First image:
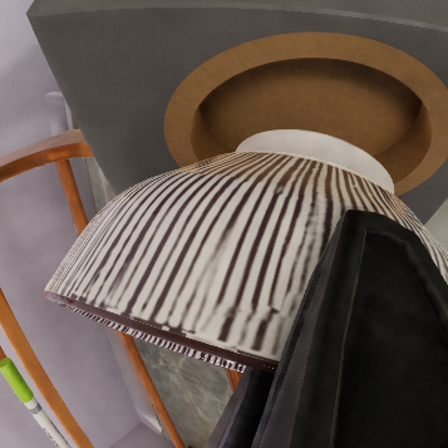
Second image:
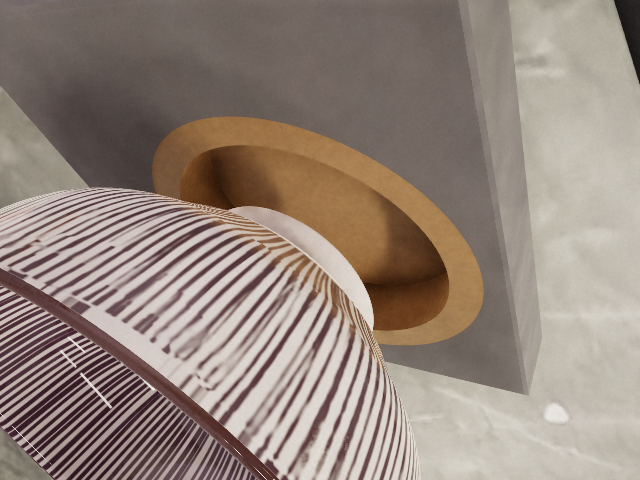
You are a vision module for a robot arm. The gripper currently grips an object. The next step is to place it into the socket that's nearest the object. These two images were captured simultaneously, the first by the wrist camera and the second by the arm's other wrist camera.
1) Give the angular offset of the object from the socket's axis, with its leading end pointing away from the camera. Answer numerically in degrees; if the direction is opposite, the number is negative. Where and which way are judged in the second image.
9
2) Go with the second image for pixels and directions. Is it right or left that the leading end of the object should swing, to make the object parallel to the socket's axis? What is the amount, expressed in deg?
Left, 11 degrees
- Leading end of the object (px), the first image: x=313, y=178
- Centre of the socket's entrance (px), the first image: x=311, y=147
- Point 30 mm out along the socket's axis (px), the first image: x=312, y=236
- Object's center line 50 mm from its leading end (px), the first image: x=268, y=340
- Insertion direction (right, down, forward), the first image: [0.03, -0.89, 0.45]
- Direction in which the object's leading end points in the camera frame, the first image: [0.27, -0.88, 0.39]
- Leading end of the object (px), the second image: x=288, y=284
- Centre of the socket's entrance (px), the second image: x=307, y=251
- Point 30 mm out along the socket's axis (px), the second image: x=257, y=350
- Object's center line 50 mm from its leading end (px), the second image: x=156, y=442
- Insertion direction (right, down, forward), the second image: [0.39, -0.77, 0.50]
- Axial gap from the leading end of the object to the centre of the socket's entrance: 10.4 mm
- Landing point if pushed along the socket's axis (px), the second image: x=305, y=252
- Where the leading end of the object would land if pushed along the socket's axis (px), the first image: x=312, y=149
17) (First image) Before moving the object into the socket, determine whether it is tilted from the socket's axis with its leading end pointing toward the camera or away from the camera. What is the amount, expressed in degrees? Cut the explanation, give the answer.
Toward, 1 degree
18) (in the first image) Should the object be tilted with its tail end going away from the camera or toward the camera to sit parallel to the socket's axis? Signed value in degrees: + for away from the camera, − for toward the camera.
-1
